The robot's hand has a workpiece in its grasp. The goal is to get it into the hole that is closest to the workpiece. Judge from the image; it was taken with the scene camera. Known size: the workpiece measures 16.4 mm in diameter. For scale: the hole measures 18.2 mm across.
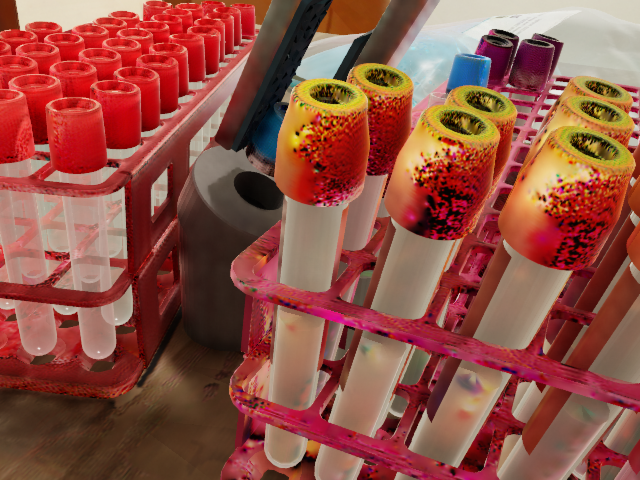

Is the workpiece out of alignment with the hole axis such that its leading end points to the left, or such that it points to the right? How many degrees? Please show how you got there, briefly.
Leading end at [268, 161]
10 mm back along its center line: [282, 137]
If it were straight, that would be at [281, 137]
The difference has a component of 0.4 px to the right
At about 3.24 px/mm, that's 0.4 / 3.24 = 0.1 mm
Its rear end leans asin(0.1 / 10) = 1° that way, so its leading end points to the left
Answer: 1° left
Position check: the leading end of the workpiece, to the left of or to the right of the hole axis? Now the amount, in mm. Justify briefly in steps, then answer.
Leading end at [268, 161], hole at [259, 190]
Gap along the axis ≈ 12.1 mm
Pushed straight in, it lands at [254, 188]
Its miss has a component of 5.7 px to the left
Scale that way ≈ 3.03 px/mm
Offset = 5.7 / 3.03 = 1.9 mm
Answer: 1.9 mm left
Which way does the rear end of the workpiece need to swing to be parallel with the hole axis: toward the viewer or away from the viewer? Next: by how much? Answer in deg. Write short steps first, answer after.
If it were straight, the workpiece would be seen about 57° from end-on
It's seen about 60° from end-on
Its rear end leans 60 - 57 = 3° away from the viewer, so its leading end points toward the viewer
Answer: 3° toward
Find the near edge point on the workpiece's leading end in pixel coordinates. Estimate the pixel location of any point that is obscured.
[262, 173]
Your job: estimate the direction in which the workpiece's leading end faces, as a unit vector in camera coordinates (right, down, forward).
[-0.47, 0.69, 0.55]
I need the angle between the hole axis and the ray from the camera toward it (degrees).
54
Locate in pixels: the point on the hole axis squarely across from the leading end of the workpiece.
[274, 163]
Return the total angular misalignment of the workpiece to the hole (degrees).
3
